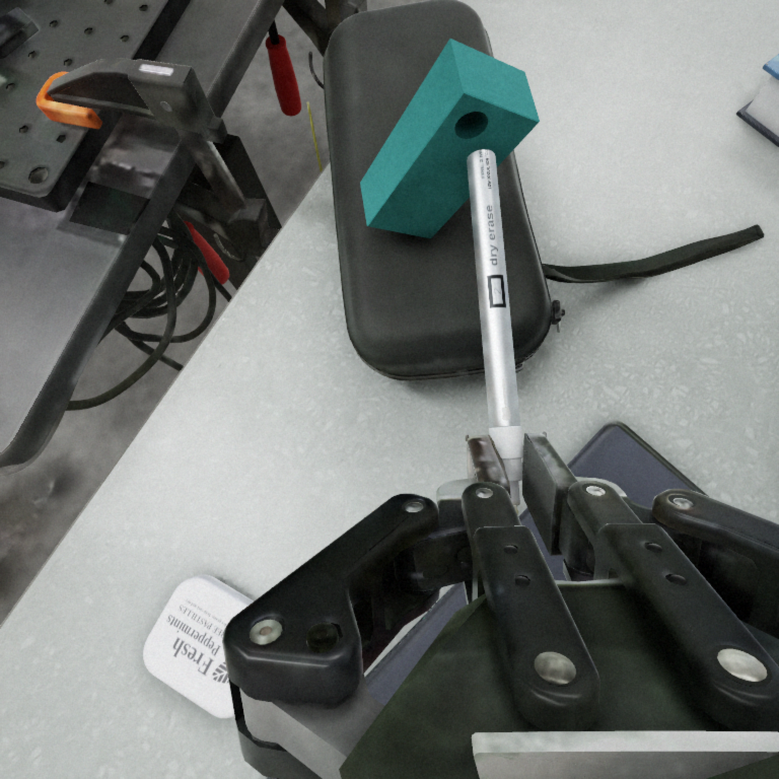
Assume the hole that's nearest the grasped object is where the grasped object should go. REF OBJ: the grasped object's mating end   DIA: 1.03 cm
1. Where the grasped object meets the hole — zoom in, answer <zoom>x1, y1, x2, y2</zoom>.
<zoom>340, 80, 540, 280</zoom>
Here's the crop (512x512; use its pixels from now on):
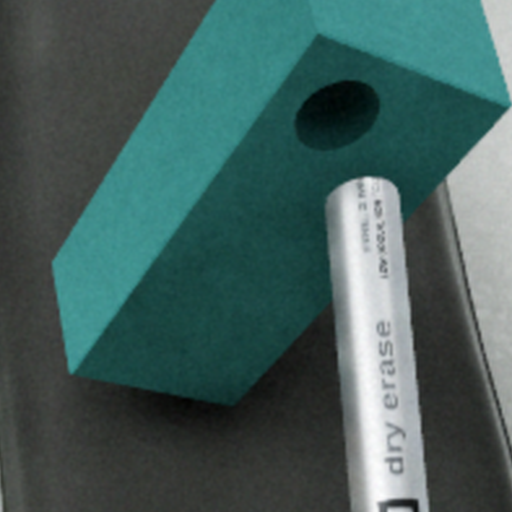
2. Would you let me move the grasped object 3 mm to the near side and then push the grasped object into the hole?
No. Swing the grasped object's back end 8.0° right and 7.8° to the near side, pivoting on its leading end. Then make that move, and slide it straight in.
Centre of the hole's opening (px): [337, 116]
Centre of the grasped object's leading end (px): [361, 195]
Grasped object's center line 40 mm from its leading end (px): [385, 465]
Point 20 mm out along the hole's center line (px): [365, 230]
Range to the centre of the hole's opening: 20.7 cm
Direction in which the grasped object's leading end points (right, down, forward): [-0.06, -0.99, 0.12]
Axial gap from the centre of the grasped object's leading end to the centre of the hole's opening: 12 mm
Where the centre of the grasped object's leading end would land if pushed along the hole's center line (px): [344, 128]
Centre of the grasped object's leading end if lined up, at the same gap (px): [354, 184]
